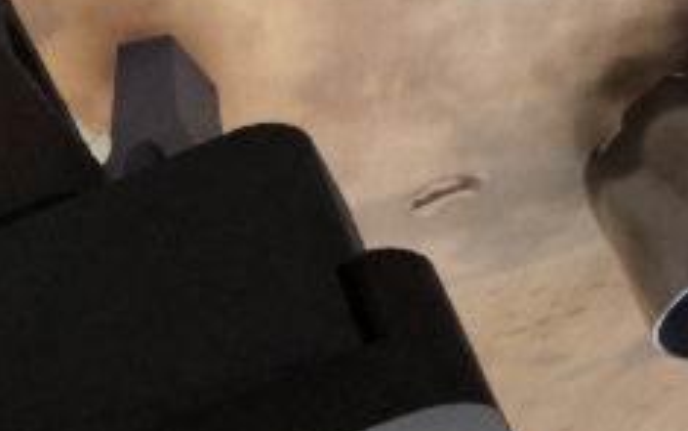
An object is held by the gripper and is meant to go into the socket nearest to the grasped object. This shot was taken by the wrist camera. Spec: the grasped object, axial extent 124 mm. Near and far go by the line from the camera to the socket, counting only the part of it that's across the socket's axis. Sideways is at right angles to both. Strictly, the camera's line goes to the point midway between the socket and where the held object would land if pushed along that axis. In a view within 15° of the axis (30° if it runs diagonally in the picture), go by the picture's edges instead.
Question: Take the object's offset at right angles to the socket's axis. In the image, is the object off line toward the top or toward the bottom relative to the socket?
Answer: Toward the bottom
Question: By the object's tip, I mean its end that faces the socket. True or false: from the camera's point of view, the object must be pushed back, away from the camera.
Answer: False
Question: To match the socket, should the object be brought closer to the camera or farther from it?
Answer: Closer
